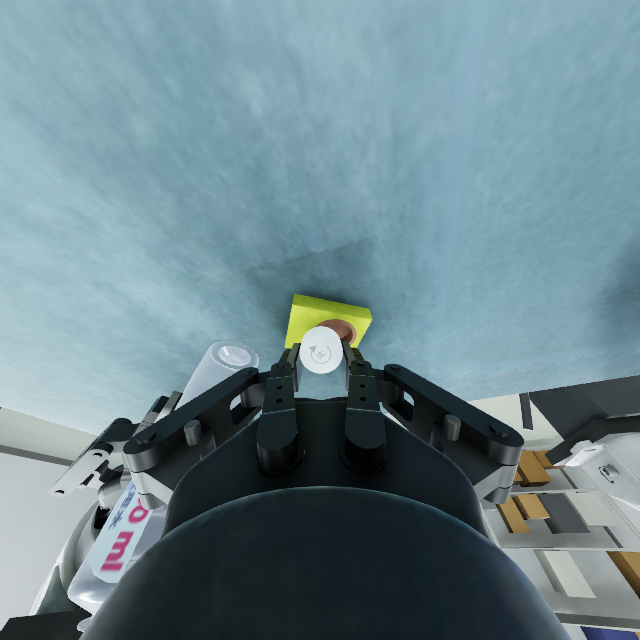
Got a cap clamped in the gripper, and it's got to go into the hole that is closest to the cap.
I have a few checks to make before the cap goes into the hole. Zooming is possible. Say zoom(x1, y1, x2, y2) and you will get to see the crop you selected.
zoom(250, 290, 350, 390)
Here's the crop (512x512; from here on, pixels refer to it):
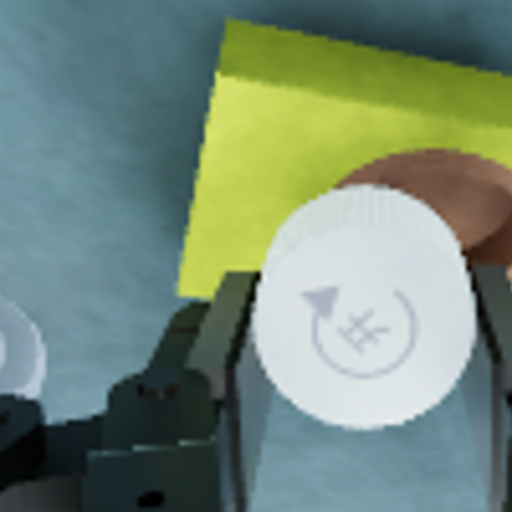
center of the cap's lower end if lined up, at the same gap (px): [432, 289]
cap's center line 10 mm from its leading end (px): [364, 306]
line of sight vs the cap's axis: 20°
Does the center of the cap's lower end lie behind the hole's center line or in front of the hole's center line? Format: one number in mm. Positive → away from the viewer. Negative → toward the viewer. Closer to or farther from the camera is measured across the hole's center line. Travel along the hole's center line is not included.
-2
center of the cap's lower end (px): [364, 282]
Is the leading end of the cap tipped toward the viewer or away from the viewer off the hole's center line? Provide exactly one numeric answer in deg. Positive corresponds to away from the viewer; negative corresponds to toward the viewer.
28
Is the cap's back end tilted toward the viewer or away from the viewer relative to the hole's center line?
toward
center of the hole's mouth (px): [429, 237]
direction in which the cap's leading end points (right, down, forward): [0.01, -0.22, 0.97]
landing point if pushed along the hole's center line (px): [364, 230]
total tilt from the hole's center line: 28°
